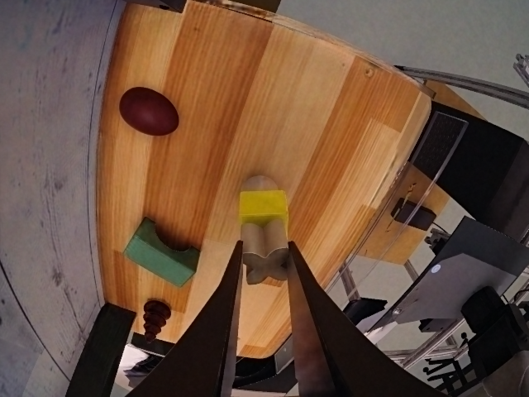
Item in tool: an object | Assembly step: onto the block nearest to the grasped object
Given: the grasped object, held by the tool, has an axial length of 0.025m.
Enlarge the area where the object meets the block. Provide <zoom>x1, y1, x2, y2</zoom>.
<zoom>230, 190, 340, 300</zoom>
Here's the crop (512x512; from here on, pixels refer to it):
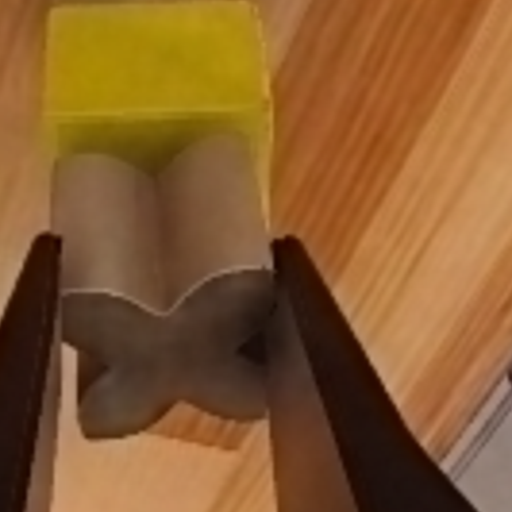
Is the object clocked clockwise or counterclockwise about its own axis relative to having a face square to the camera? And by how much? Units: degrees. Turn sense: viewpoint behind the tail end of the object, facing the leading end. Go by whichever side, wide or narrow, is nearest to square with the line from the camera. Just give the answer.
counterclockwise, 5.3°
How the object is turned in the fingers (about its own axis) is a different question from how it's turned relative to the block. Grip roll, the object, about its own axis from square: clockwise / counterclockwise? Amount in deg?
counterclockwise, 10.6°
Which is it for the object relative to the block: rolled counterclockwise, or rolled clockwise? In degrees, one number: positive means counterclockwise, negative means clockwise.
7.0
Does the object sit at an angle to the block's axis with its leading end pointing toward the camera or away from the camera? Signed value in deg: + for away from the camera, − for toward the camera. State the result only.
-0.4
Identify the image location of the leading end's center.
(163, 220)
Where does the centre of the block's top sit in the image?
(159, 208)
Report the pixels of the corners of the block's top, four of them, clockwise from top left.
(40, 116), (272, 107), (266, 289), (57, 297)
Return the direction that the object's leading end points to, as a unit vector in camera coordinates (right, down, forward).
[-0.04, -0.50, 0.87]
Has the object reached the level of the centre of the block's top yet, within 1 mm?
no
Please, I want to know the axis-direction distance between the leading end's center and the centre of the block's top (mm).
3.1 mm
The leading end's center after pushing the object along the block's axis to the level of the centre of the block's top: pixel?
(162, 205)
